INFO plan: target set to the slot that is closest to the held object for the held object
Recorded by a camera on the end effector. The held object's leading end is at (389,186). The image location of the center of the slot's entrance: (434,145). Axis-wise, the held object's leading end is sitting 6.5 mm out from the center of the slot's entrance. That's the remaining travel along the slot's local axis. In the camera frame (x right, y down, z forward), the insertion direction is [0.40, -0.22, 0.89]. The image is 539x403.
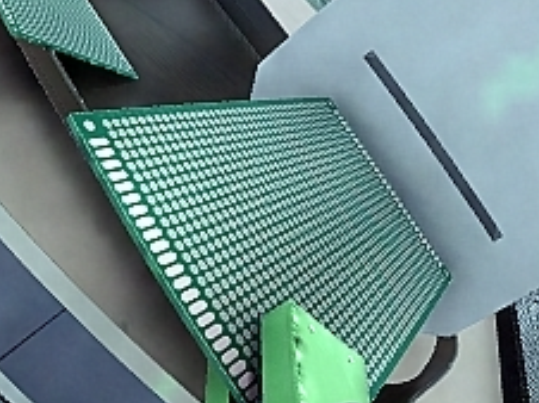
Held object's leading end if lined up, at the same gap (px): (432,148)

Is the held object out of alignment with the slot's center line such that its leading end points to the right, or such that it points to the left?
Right

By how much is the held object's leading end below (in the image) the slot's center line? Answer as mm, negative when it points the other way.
15.3
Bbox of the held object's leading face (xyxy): [326, 96, 452, 279]

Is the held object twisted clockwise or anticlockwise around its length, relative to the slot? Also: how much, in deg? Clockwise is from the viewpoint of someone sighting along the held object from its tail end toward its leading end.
1° anticlockwise

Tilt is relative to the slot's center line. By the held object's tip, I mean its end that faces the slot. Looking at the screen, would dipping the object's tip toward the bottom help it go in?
No

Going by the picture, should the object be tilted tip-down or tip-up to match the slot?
tip-up
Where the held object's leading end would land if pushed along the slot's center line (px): (394,183)
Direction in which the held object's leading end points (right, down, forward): [0.46, -0.17, 0.87]
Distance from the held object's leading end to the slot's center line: 21.2 mm
